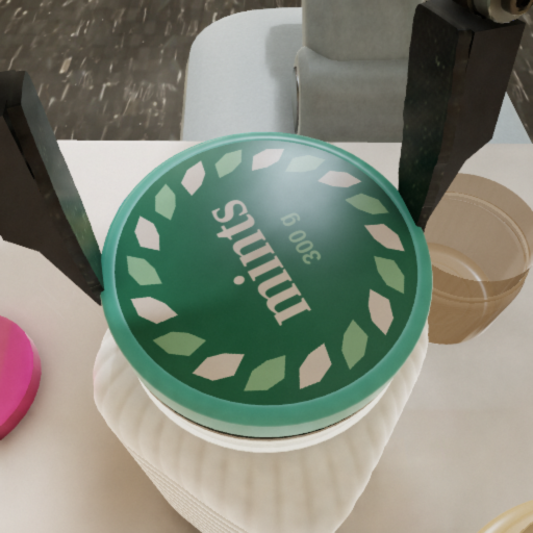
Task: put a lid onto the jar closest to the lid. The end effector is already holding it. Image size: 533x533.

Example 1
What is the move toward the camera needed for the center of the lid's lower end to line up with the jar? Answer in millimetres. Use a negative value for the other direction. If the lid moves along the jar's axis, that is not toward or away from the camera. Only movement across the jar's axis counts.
+1
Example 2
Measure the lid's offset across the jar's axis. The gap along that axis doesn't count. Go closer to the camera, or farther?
Closer.
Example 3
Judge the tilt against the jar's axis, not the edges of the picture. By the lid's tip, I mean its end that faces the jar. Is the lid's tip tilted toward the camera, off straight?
No.
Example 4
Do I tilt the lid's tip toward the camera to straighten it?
Yes.
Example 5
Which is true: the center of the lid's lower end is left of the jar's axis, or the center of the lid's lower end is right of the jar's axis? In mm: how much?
0 mm
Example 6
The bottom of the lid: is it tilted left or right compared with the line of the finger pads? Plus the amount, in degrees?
1° left
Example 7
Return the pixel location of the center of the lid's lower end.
(266, 276)
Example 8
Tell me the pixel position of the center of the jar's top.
(265, 290)
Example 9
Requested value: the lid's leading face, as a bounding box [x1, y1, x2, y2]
[109, 157, 421, 436]
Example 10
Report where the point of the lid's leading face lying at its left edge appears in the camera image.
(110, 274)
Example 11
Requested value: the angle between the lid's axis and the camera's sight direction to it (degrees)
28
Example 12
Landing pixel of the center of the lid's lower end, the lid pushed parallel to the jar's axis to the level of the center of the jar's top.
(266, 286)
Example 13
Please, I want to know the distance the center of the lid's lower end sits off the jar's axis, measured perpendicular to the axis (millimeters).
1
